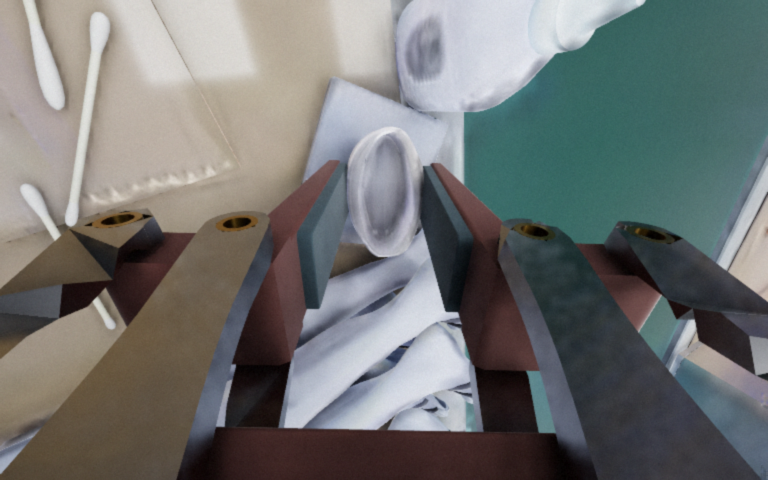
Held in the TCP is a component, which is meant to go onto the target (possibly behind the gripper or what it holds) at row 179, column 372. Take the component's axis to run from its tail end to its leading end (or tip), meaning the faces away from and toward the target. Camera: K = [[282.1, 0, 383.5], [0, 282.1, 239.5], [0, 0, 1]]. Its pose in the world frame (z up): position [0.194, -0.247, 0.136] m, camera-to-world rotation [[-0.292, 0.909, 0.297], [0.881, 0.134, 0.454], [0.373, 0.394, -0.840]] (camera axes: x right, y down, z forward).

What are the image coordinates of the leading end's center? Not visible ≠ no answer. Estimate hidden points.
[380, 187]
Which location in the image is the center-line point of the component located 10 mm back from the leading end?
[384, 194]
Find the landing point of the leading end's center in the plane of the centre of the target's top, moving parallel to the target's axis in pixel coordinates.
[364, 176]
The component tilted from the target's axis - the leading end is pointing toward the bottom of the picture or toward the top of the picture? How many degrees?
Up, 1°
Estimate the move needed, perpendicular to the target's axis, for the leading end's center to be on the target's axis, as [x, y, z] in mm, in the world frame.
[0.3, 4.2, 0.0]
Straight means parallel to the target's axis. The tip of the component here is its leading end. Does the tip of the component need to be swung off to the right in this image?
No.
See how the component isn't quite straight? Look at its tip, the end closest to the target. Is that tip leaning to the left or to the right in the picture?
Right
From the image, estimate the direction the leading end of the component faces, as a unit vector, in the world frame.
[-0.08, 0.19, -0.98]
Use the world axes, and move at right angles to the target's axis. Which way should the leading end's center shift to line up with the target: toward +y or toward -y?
+y
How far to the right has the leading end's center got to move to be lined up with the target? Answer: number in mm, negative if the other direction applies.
3.9
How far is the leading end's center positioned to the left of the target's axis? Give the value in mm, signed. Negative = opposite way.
3.9
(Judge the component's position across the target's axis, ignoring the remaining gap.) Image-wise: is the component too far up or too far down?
Too far up
